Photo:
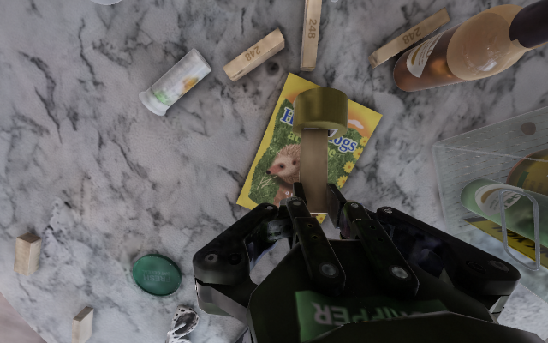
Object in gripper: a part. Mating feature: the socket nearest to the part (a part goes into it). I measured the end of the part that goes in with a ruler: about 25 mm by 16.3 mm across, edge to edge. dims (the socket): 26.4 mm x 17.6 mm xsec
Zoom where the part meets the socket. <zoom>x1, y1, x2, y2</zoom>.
<zoom>240, 110, 360, 230</zoom>
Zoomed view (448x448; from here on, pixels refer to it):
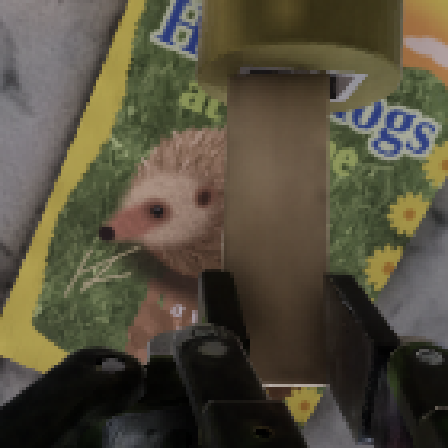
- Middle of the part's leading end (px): [275, 85]
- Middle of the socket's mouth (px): [295, 84]
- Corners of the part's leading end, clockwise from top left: [227, 72], [329, 70], [320, 97], [227, 98]
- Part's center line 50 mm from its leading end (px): [278, 275]
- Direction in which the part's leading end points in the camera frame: [0.04, -0.97, 0.23]
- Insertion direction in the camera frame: [0.09, -0.98, 0.15]
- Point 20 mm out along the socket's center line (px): [291, 158]
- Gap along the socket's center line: 1.3 mm
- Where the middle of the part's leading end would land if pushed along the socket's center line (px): [276, 80]
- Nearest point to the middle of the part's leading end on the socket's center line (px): [295, 89]
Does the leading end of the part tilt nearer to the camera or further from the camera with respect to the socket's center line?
Further
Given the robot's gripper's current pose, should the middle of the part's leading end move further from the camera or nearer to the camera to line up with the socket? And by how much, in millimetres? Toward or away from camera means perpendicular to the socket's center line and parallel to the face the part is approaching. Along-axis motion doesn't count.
Unclear from this view: probably between 0.0 mm and 11.0 mm further. A closer look or another angle would help.
